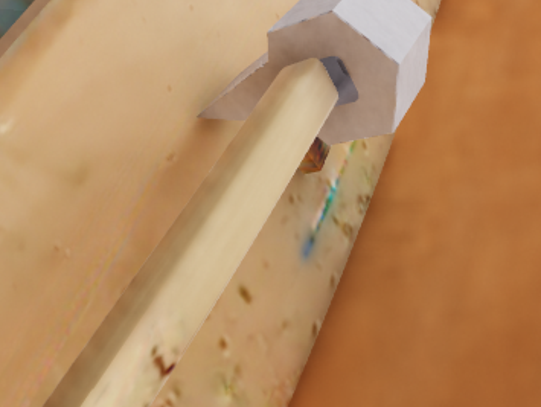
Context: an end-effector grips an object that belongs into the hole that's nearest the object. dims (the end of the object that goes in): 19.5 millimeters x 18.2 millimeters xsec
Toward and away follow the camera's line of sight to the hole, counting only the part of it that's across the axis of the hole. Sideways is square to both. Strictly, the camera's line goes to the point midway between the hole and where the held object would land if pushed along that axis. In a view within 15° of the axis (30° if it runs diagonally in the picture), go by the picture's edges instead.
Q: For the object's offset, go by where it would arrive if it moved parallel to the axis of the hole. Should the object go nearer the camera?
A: No
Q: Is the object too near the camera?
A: Yes
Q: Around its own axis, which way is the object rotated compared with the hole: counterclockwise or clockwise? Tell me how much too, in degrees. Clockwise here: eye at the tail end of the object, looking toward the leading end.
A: 0 degrees
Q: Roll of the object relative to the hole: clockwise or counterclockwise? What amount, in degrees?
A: 0 degrees
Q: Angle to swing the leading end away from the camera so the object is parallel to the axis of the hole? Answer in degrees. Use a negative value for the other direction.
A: -5
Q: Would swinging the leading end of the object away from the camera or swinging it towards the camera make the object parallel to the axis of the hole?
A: towards
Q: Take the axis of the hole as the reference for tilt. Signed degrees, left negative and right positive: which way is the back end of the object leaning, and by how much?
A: +4°
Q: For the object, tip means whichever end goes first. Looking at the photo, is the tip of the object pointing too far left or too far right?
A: It's pointing too far left.
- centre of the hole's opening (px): [330, 82]
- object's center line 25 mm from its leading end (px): [289, 115]
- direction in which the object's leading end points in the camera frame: [0.41, -0.57, 0.71]
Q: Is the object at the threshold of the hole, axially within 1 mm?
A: no
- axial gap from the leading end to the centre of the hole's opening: 9 mm
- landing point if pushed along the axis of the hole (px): [321, 69]
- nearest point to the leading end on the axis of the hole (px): [320, 94]
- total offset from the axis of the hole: 6 mm
